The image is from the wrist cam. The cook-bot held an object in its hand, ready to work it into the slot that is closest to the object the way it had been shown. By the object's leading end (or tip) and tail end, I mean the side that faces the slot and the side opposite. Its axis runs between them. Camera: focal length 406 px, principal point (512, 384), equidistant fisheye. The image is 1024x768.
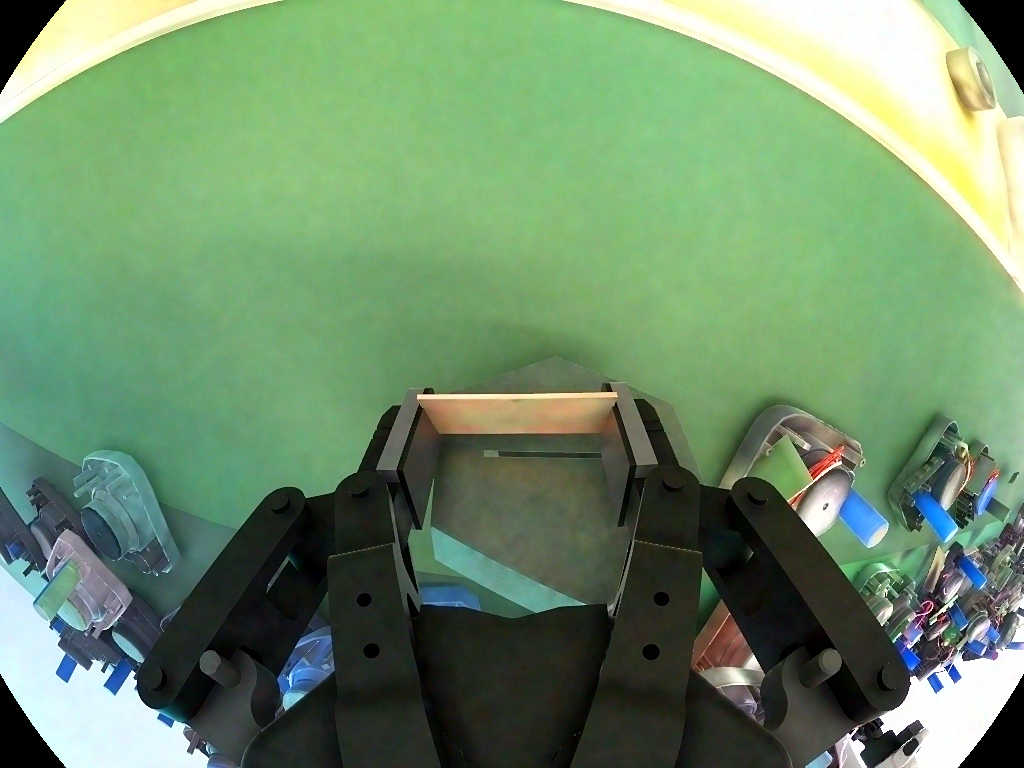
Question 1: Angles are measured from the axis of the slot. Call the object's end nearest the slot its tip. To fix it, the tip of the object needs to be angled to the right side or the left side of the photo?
It needs to be angled to the left side.
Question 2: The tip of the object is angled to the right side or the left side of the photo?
It is angled to the right side.
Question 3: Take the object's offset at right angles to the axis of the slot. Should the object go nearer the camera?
No
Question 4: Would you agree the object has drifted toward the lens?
Yes
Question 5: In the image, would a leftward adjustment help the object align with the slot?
No
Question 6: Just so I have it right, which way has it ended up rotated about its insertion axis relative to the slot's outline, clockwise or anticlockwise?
Clockwise
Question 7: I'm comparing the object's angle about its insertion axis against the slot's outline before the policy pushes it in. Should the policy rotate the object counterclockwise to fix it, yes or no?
Yes.
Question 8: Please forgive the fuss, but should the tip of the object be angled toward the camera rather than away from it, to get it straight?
Yes
